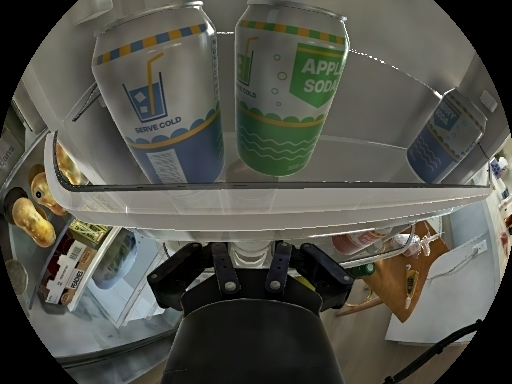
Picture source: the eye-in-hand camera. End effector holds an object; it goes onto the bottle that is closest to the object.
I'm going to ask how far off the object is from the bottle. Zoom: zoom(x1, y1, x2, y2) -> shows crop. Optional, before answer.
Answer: zoom(200, 190, 300, 290)
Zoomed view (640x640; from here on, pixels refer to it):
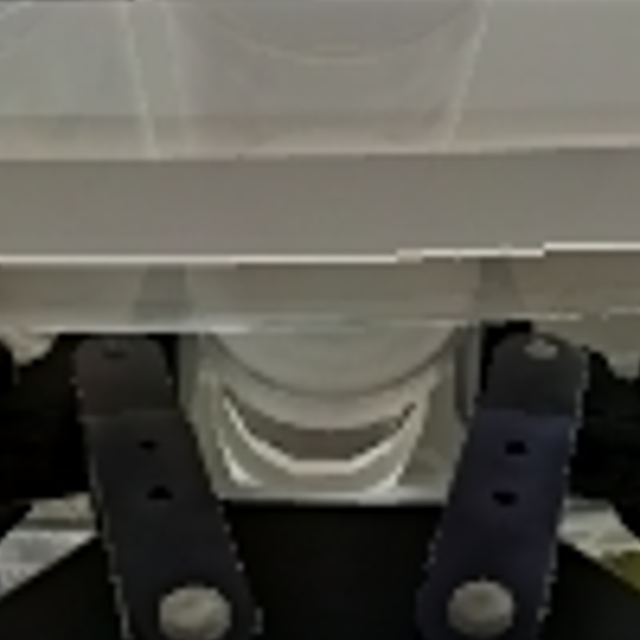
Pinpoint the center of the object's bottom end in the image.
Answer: [329, 298]
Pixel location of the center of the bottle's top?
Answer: [322, 363]
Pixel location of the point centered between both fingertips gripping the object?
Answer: [329, 268]
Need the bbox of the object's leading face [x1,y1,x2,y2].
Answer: [193, 176, 465, 430]
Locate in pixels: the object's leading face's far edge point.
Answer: [344, 176]
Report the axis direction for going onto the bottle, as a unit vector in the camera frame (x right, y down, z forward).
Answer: [-0.06, 0.54, 0.84]
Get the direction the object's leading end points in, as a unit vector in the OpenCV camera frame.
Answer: [-0.04, 0.55, 0.83]
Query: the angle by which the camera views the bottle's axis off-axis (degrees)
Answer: 16°
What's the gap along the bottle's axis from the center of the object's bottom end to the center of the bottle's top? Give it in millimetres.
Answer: Can't tell exactly at this size: probably 20 to 43 mm. A closer look would settle it.
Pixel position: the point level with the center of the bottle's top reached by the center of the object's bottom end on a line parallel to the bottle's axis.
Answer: [323, 349]
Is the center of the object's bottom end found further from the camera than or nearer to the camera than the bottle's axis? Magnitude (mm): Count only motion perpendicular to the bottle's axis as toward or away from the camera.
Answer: Further, 3 mm
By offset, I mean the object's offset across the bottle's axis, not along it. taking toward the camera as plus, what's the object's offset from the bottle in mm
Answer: -3 mm
